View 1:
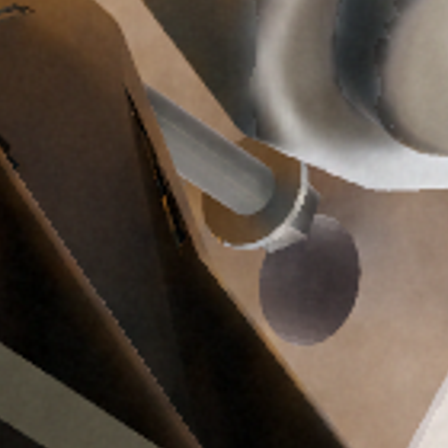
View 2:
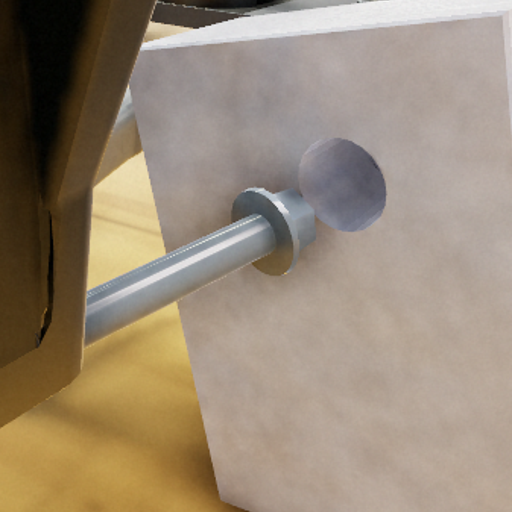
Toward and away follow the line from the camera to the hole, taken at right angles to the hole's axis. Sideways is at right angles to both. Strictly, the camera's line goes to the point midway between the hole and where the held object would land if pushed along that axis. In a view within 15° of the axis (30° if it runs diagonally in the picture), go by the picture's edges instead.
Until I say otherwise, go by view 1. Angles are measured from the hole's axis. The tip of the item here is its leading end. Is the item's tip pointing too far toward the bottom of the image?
Yes

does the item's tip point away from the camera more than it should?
yes

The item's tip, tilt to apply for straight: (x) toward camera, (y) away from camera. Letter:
x

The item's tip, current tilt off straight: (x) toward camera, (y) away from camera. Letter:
y

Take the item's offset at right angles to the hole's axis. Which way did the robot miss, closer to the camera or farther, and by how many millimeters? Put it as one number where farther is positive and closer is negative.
+1 mm

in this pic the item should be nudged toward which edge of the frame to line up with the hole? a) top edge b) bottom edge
b
